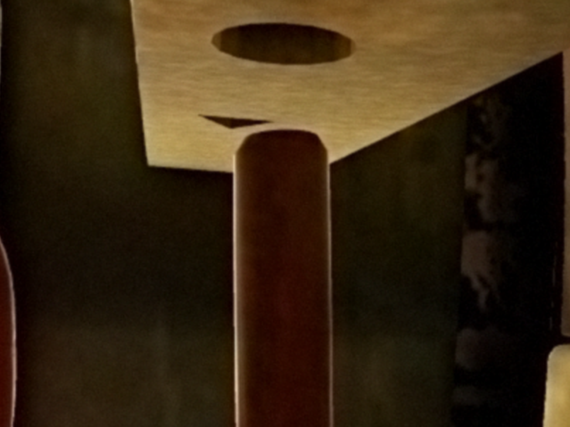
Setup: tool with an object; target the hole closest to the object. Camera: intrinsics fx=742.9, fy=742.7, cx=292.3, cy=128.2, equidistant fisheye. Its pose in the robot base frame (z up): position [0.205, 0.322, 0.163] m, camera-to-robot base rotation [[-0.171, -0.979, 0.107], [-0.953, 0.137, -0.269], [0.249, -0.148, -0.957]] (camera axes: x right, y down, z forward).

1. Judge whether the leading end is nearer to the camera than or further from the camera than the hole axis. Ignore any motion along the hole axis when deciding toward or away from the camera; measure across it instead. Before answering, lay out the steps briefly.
Leading end at (281, 136), hole at (283, 45)
Gap along the axis ≈ 6.1 mm
Pushed straight in, it lands at (285, 72)
Its miss has a component of 26.5 px further from the camera
Scale that way ≈ 2.87 px/mm
Offset = 26.5 / 2.87 = 9.2 mm
So: Further
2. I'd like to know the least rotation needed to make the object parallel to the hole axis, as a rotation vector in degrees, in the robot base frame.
[-1, -2, -3]
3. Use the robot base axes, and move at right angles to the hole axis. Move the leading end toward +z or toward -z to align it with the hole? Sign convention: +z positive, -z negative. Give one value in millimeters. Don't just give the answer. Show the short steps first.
Move to the right ≈ -0.3 mm, along [-0.23, -0.95, 0.22]
Move further from the camera ≈ -9.2 mm, along [-0.05, -0.22, -0.97]
z: -0.3 × 0.22 + -9.2 × -0.97 = 8.9 mm
So: 8.9
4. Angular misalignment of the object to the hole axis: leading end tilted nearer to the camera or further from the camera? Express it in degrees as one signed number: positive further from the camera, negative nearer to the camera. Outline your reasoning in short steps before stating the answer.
Leading end at (281, 136)
20 mm back along its center line: (283, 352)
If it were straight, that would be at (269, 351)
The difference has a component of 0.7 px nearer to the camera
At about 1.45 px/mm, that's 0.7 / 1.45 = 0.5 mm
Its tail end leans asin(0.5 / 20) = 1° that way, so its leading end points further from the camera
So: 1
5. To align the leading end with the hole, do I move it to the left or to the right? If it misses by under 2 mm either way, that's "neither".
neither
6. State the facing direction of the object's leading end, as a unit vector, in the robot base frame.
[0.98, -0.18, -0.04]
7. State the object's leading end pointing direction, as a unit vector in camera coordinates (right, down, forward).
[-0.01, -0.98, 0.19]
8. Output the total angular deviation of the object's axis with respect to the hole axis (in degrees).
4
